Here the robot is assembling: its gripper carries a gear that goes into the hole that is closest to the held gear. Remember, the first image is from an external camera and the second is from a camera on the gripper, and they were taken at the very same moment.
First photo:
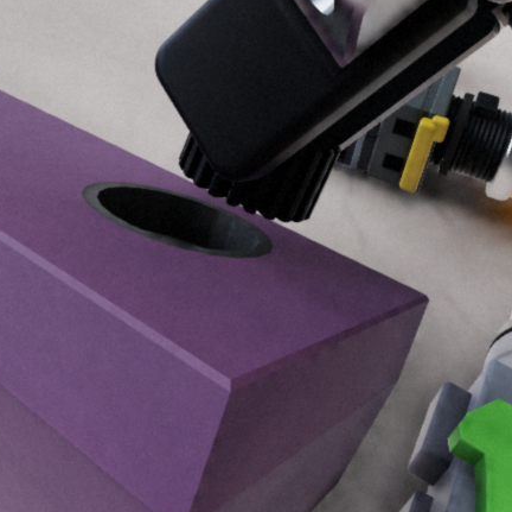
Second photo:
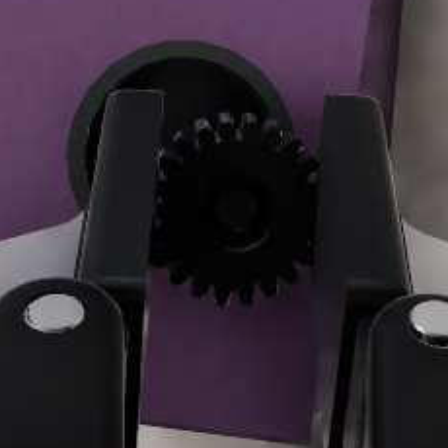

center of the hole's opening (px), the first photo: (180, 216)
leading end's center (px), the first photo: (244, 188)
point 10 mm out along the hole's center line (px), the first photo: (199, 153)
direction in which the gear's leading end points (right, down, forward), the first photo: [-0.39, 0.89, 0.25]
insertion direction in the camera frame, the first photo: [-0.31, 0.93, 0.17]
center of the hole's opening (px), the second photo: (182, 153)
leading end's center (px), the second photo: (233, 200)
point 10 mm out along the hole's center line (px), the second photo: (186, 150)
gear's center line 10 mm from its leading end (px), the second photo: (236, 210)
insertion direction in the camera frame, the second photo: [-0.16, 0.17, 0.97]
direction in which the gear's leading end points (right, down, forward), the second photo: [-0.11, 0.06, 0.99]
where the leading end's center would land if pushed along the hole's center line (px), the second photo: (229, 200)
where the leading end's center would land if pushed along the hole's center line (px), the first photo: (231, 227)
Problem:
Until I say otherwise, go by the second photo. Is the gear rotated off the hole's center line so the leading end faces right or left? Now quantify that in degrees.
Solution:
right, 3 degrees
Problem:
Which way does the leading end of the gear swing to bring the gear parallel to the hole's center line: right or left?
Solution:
left
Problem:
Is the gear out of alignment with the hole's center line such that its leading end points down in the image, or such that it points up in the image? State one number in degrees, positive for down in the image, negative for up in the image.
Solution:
-7
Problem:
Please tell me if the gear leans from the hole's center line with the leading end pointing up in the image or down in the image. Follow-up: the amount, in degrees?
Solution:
up, 7 degrees
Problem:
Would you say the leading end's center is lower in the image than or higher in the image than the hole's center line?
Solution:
lower
